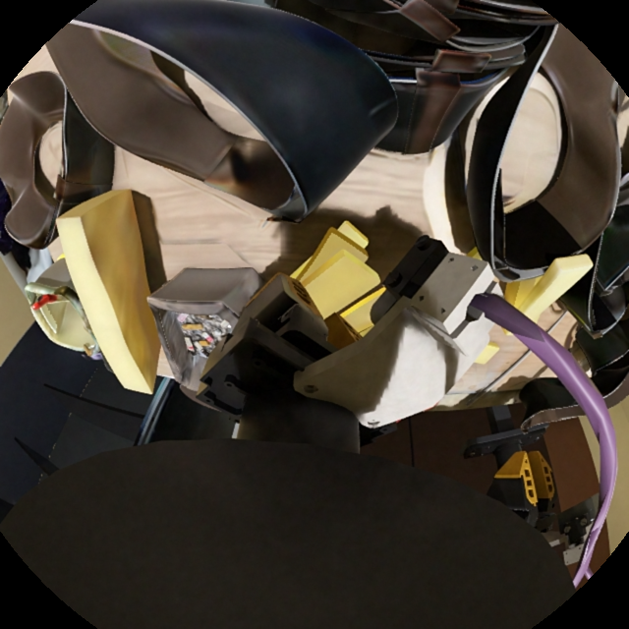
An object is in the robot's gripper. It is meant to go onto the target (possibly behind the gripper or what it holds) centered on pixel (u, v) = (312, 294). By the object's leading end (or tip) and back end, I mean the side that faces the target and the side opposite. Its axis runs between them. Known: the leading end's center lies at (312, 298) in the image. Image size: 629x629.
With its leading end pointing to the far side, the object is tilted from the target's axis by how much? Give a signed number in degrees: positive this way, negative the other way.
-0.9
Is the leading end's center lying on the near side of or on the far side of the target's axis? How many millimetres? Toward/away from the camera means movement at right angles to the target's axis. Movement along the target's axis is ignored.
3 mm to the far side
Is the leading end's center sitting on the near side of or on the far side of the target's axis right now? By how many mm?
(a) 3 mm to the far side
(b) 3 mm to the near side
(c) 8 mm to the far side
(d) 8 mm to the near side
a
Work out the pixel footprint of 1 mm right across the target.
1.4
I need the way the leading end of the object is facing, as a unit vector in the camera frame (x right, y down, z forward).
[0.11, -0.67, 0.74]
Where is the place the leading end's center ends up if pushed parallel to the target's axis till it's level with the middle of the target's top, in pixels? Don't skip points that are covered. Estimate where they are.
(312, 297)
